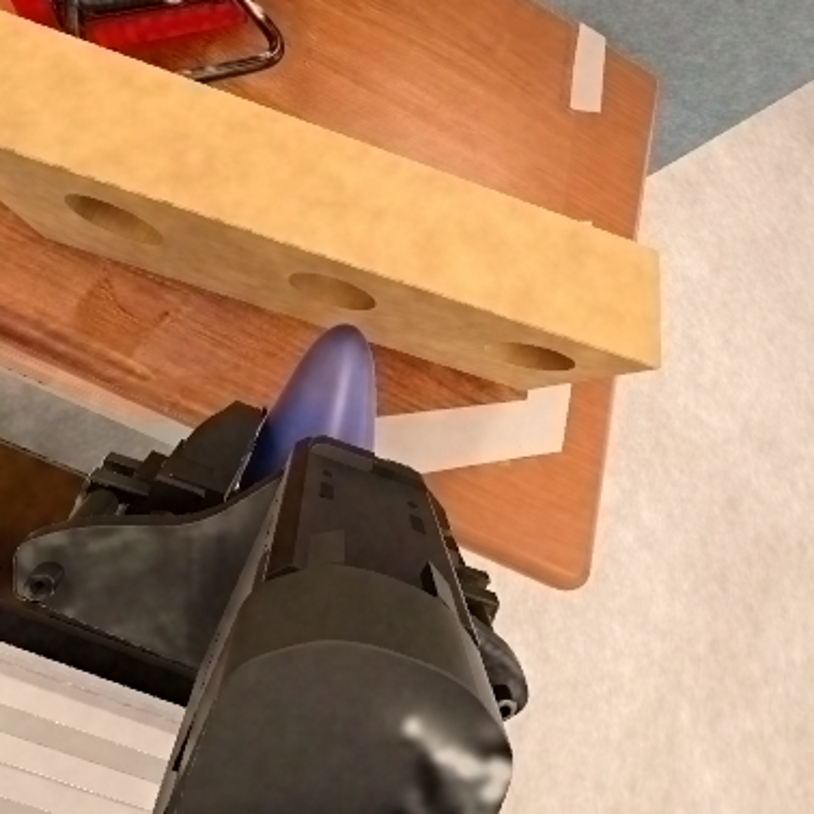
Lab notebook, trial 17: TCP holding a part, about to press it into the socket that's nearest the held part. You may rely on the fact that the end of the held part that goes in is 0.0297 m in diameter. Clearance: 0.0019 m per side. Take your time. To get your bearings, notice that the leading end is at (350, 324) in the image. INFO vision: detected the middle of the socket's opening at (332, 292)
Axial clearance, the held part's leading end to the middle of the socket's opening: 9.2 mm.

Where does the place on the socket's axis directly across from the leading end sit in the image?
(324, 316)
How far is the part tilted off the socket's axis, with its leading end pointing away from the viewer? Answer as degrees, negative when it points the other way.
2
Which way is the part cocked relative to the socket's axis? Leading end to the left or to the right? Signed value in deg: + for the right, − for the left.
-1
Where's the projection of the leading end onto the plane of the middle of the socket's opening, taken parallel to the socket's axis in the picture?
(357, 301)
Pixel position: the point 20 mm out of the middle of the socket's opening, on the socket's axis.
(314, 345)
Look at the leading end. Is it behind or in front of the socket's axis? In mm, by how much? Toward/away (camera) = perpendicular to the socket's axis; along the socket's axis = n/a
Hard to tell from this view: probably between 9.0 mm in front and 3.0 mm behind. I'd look again from closer, or from another side.
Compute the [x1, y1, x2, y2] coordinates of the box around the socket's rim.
[288, 272, 376, 310]
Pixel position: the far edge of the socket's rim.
(329, 304)
